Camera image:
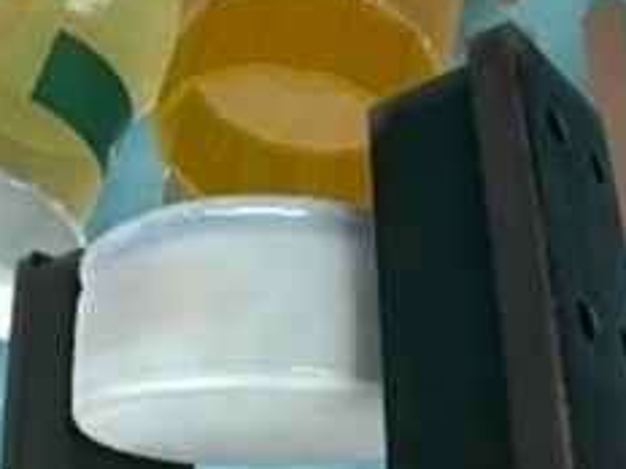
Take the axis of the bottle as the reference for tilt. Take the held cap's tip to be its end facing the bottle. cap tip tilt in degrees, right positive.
-10.5

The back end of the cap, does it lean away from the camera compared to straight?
Yes

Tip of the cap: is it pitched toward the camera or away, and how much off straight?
Toward, 3.4°
